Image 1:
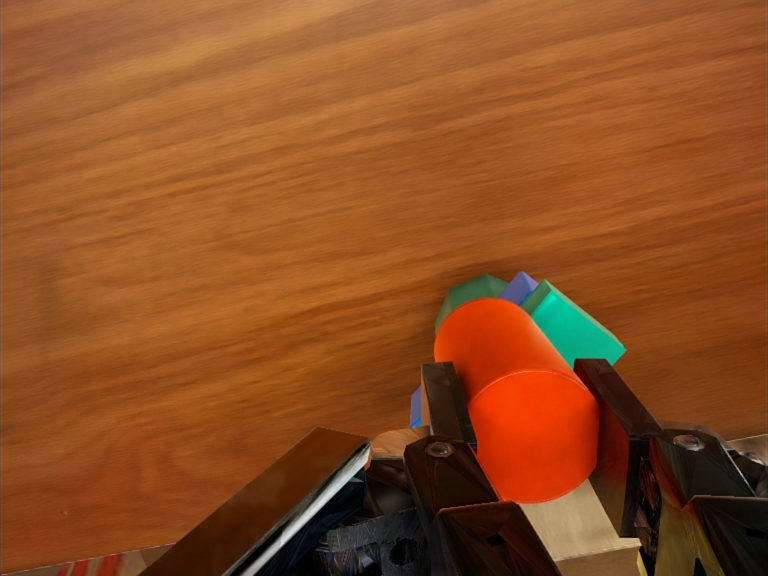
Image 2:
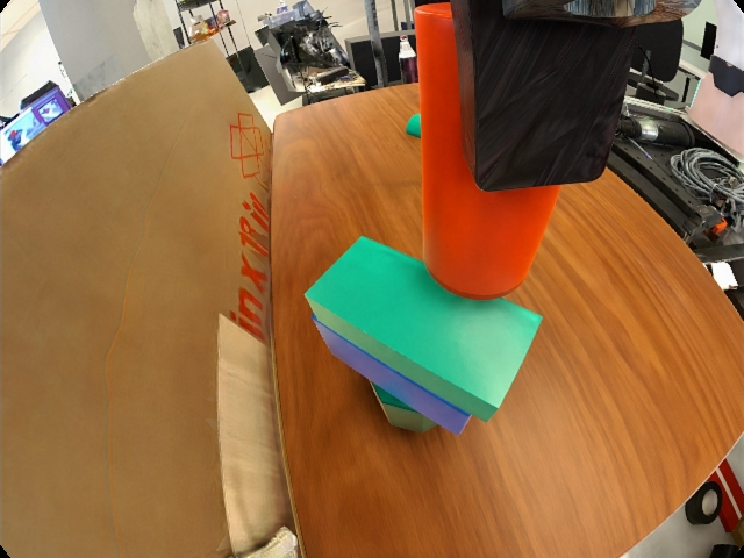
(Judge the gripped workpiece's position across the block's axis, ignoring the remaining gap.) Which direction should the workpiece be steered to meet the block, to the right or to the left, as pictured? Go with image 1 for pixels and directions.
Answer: It should be steered to the right.
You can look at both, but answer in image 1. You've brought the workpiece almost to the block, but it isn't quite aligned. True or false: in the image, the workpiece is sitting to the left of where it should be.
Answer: True
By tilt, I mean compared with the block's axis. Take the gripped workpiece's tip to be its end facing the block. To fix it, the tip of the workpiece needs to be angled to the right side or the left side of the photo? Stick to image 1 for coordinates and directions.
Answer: It needs to be angled to the right side.
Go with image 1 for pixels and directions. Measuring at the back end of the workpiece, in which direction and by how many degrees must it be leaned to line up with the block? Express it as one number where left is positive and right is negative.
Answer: +3.3°
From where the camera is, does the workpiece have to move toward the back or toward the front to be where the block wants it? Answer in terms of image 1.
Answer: back
